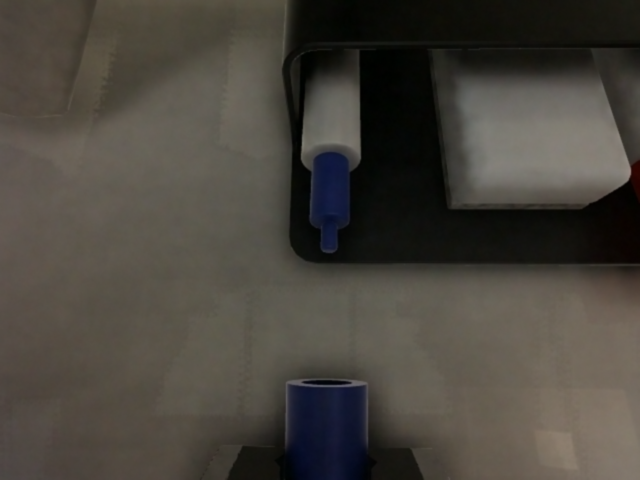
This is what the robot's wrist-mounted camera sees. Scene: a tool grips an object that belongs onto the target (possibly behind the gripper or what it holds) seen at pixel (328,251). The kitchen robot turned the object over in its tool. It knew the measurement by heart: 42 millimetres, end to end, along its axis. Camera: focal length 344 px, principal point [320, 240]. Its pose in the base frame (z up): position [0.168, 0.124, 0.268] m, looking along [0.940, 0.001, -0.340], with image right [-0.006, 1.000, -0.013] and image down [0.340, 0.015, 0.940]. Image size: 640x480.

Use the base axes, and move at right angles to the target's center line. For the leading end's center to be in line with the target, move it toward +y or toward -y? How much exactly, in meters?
+y, 0.0003 m

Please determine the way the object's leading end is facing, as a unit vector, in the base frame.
[-0.05, 0.00, -1.00]

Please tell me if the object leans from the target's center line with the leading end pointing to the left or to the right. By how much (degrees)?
0°

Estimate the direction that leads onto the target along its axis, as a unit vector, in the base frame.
[0.00, 0.00, -1.00]

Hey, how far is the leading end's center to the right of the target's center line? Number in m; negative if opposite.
-0.0003

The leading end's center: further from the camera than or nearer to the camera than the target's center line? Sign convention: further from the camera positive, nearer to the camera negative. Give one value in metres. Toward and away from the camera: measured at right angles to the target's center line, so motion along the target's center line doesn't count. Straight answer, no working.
0.0000

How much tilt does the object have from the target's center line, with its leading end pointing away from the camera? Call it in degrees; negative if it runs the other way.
-3

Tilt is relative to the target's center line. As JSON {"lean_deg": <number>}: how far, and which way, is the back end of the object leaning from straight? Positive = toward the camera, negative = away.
{"lean_deg": -3}

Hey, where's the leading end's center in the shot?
[326, 382]

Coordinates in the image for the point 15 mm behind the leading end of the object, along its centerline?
[326, 455]

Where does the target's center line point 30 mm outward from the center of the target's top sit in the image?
[328, 371]

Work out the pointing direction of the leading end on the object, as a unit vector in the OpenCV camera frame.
[0.01, -0.96, 0.29]

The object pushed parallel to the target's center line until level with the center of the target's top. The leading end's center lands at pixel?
[327, 251]

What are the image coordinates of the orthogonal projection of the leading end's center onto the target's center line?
[328, 382]
